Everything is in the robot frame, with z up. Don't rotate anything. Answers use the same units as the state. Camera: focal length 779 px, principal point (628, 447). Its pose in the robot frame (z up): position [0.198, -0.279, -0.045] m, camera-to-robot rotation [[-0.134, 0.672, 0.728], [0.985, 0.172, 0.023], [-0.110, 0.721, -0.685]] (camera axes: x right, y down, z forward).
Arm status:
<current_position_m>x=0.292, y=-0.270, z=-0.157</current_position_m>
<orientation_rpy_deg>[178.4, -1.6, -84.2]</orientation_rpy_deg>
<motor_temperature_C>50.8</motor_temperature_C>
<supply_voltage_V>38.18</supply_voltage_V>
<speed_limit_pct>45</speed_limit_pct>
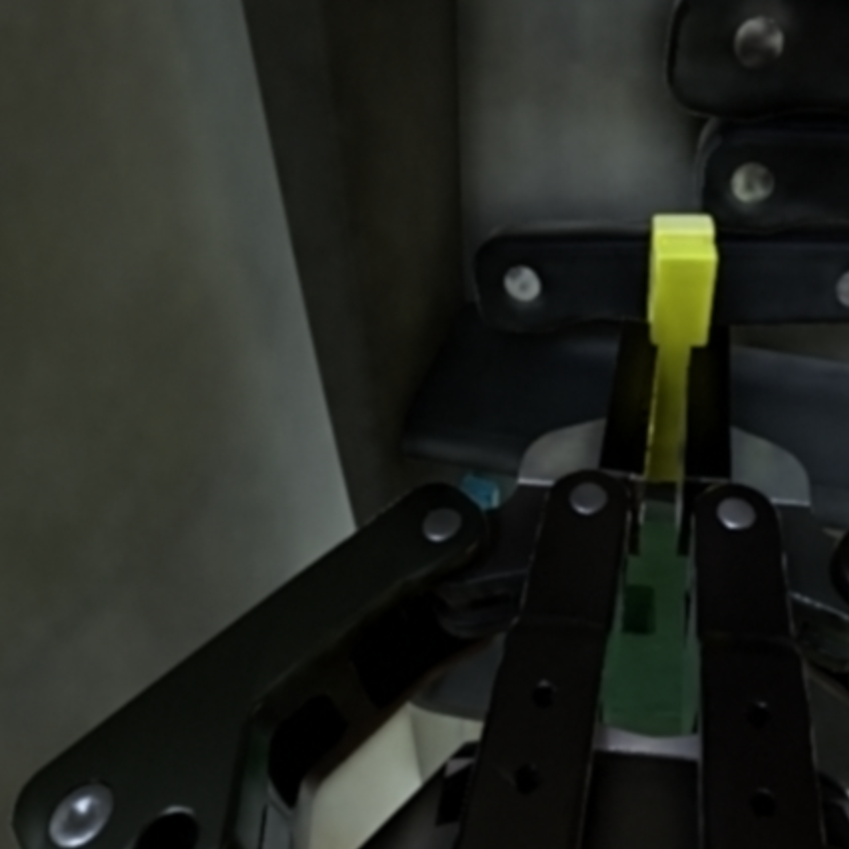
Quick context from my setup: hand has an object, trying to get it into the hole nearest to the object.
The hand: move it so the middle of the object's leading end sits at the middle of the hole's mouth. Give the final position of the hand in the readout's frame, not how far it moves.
x=0.351, y=-0.270, z=-0.157
